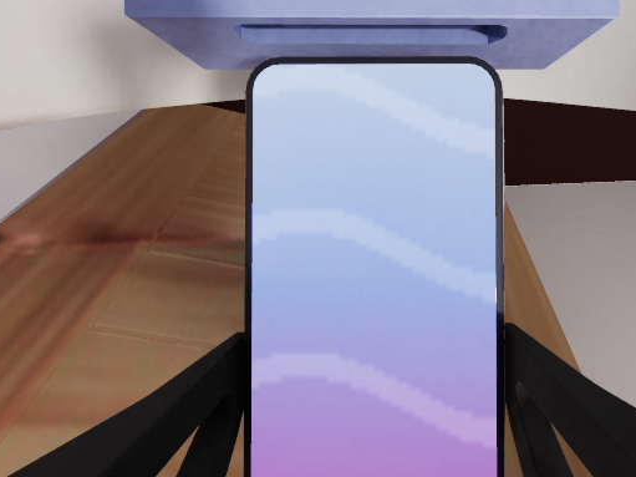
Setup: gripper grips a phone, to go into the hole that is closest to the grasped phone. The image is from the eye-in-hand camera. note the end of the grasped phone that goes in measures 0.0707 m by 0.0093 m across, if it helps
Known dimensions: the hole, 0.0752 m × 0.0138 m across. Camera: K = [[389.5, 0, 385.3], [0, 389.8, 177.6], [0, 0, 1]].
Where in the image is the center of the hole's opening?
(373, 34)
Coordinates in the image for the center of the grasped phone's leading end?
(375, 57)
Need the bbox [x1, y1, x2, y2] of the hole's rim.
[228, 24, 513, 44]
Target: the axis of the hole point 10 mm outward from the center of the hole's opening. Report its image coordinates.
(373, 70)
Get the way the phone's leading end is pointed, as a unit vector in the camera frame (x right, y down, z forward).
[0.00, -1.00, 0.02]
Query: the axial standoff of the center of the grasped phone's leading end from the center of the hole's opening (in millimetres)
6.9 mm
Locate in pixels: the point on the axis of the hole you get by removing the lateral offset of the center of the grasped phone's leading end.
(373, 59)
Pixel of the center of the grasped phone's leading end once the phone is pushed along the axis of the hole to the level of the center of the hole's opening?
(375, 32)
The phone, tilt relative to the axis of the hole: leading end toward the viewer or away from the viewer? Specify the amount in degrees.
Toward, 1 degree
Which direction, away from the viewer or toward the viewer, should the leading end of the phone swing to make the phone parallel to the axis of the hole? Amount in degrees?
Away, 1 degree
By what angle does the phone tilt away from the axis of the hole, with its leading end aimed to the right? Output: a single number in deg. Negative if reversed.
1
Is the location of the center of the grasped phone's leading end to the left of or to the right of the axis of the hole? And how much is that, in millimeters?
Right, 0.5 mm
